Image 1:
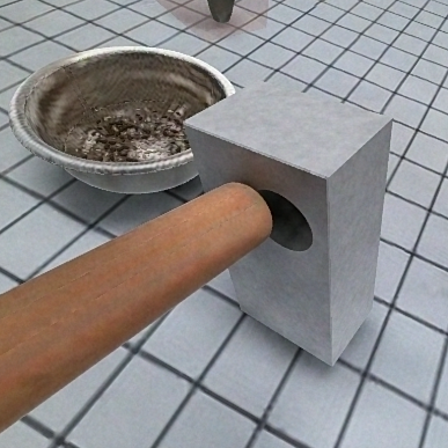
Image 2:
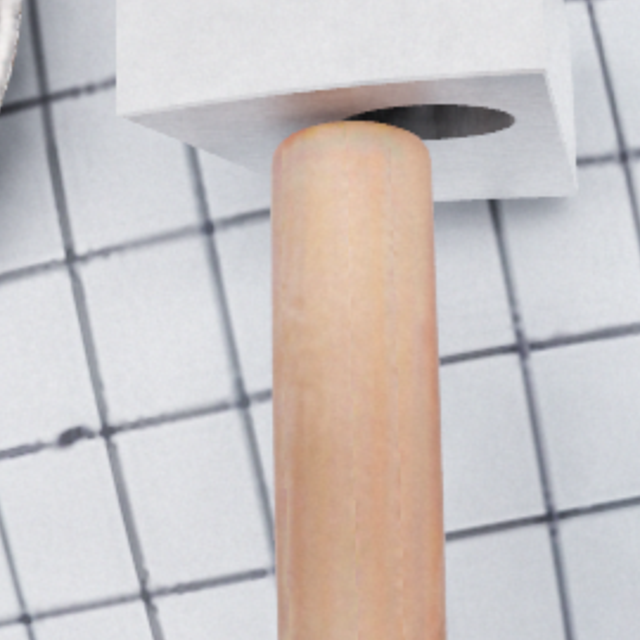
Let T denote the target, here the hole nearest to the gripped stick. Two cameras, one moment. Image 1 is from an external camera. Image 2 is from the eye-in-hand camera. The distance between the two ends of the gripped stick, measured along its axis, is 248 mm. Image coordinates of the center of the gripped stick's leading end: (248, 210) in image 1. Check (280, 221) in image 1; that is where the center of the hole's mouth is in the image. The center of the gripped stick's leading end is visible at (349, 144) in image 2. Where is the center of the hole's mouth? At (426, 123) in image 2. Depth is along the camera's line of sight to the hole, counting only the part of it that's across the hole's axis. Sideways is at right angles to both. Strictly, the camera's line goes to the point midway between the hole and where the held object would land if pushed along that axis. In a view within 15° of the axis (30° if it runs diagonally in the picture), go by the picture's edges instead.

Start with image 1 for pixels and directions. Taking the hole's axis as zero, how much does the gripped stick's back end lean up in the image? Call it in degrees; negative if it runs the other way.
6

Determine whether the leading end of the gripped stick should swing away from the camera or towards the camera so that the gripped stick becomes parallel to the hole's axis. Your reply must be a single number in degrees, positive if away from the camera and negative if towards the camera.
-11

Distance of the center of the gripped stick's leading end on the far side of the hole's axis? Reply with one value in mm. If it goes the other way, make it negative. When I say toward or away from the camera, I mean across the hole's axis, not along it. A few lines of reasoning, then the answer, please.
Image 1: leading end at (248, 210), hole at (280, 221)
Image 2: leading end at (349, 144), hole at (426, 123)
Let g be the gap along the axis, d the offset away from image 1's camera, and s the offset downward in image 1
s ≈ -11.1 mm
In image 1 it looks 6.1 mm out along the axis: 0.85 g + 0.53 d + 0.02 s = 6.1
In image 2 it looks -13.2 mm across the axis (right is positive): -0.5 d + 0.87 s = -13.2
Solving: g = 3.0 mm, d = 7.1 mm
=> 7.1

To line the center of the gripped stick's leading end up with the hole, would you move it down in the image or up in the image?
Down
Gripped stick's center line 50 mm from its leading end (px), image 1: (134, 279)
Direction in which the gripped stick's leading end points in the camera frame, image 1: [0.52, -0.44, 0.74]
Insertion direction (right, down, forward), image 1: [0.56, -0.59, 0.58]
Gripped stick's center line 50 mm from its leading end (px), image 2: (356, 429)
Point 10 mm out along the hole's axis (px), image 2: (428, 179)
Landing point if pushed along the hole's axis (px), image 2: (349, 127)
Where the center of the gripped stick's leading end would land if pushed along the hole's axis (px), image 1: (253, 206)
